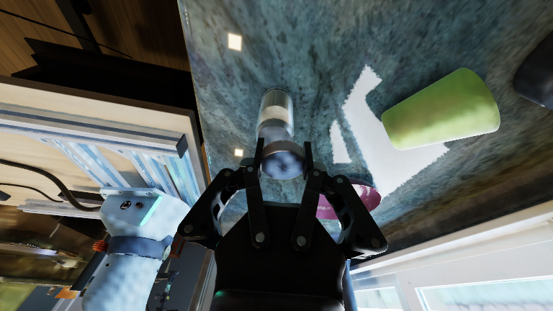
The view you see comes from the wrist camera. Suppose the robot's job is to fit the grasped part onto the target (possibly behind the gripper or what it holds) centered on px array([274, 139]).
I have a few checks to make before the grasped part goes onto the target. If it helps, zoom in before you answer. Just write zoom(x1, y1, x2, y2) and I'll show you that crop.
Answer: zoom(230, 100, 340, 210)
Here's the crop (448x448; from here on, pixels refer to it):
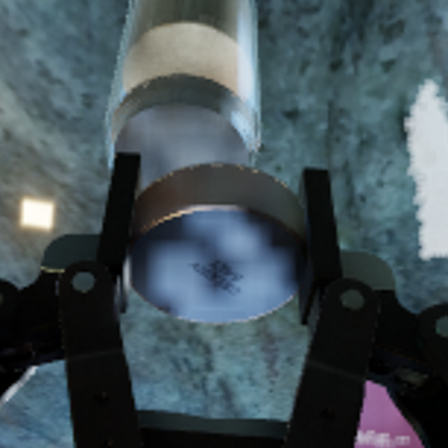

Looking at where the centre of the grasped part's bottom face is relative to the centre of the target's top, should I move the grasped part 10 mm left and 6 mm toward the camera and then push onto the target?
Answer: Yes. It's already straight, so go ahead.
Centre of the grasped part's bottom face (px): (216, 228)
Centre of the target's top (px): (180, 161)
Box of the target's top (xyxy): [106, 100, 255, 212]
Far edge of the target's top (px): (179, 213)
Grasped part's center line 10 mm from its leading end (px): (215, 257)
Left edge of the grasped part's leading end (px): (127, 223)
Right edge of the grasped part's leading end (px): (305, 232)
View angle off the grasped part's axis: 46.4°
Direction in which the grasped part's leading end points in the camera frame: [0.04, -0.72, 0.69]
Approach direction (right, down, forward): [0.05, -0.73, 0.68]
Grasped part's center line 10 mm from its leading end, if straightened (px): (215, 257)
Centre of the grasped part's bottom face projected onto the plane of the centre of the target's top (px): (217, 178)
